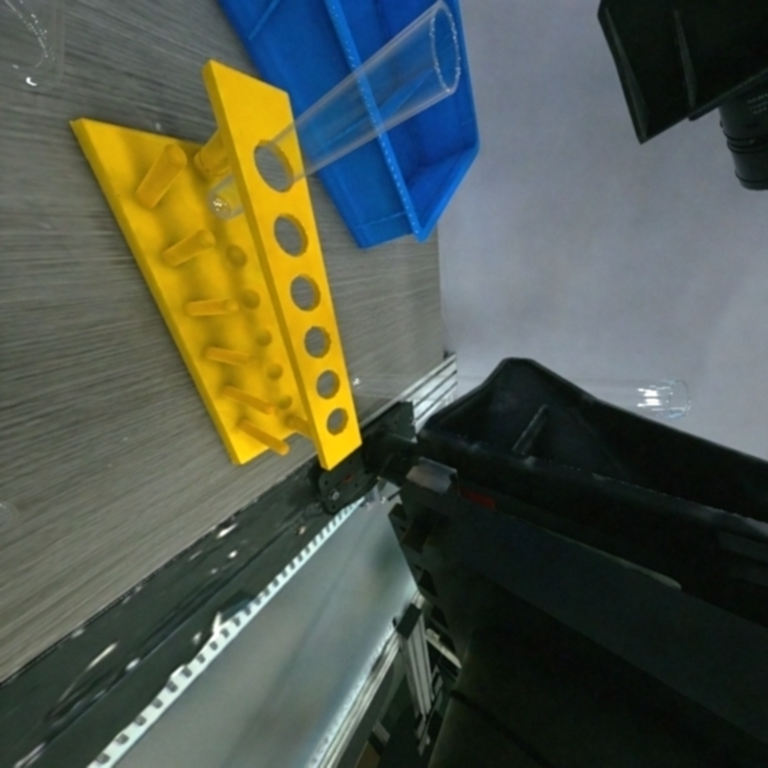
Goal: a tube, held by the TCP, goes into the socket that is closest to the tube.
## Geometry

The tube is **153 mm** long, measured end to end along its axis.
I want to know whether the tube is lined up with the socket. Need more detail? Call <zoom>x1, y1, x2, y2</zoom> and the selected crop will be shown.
<zoom>290, 270, 430, 410</zoom>
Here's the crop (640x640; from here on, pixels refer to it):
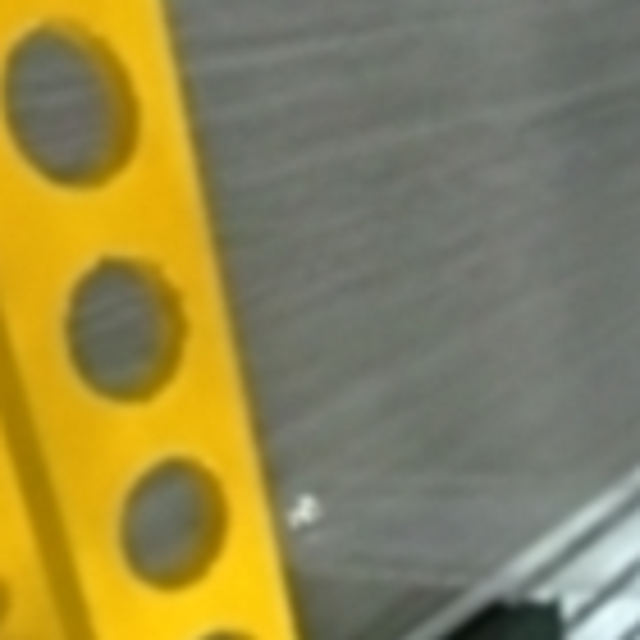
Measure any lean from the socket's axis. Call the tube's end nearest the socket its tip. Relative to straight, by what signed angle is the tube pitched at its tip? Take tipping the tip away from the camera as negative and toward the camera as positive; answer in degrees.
+8.2°
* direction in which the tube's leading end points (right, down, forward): [-0.88, -0.04, 0.48]
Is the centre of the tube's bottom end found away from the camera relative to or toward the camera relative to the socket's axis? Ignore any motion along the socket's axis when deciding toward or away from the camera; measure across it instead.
toward
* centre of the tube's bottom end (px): (280, 522)
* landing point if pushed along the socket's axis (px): (173, 498)
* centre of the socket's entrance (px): (177, 523)
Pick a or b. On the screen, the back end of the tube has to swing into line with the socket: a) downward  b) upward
a
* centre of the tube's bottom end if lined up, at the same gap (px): (284, 549)
